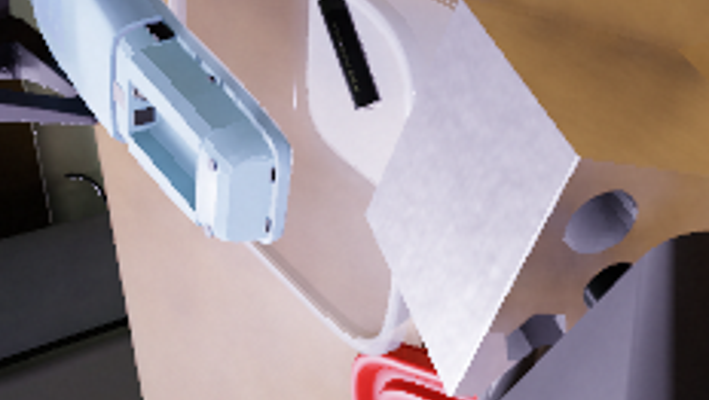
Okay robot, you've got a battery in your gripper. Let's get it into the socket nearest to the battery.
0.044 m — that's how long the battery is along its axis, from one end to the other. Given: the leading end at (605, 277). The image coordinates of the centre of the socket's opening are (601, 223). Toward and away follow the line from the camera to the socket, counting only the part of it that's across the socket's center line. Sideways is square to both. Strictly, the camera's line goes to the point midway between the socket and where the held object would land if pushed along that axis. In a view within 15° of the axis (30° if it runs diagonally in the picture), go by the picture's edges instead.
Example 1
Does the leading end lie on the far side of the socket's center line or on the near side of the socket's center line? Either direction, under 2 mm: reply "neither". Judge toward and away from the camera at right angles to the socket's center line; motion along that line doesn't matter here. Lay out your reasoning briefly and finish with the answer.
Leading end at (605, 277), socket at (601, 223)
Gap along the axis ≈ 4.3 mm
Pushed straight in, it lands at (593, 259)
Its miss has a component of 24.8 px to the far side
Scale that way ≈ 3.83 px/mm
Offset = 24.8 / 3.83 = 6.5 mm
Final answer: far side
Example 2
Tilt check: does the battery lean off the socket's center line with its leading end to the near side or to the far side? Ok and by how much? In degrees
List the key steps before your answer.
Leading end at (605, 277)
10 mm back along its center line: (636, 322)
If it were straight, that would be at (634, 319)
The difference has a component of 4.2 px to the far side
At about 3.6 px/mm, that's 4.2 / 3.6 = 1.2 mm
Its back end leans asin(1.2 / 10) = 7° that way, so its leading end points to the near side
Final answer: near side, 7°
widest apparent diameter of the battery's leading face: 60 px
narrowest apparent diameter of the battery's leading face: 30 px
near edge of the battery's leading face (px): (596, 264)
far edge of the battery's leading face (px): (614, 289)
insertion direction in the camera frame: [-0.42, -0.59, 0.69]
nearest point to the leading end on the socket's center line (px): (614, 240)
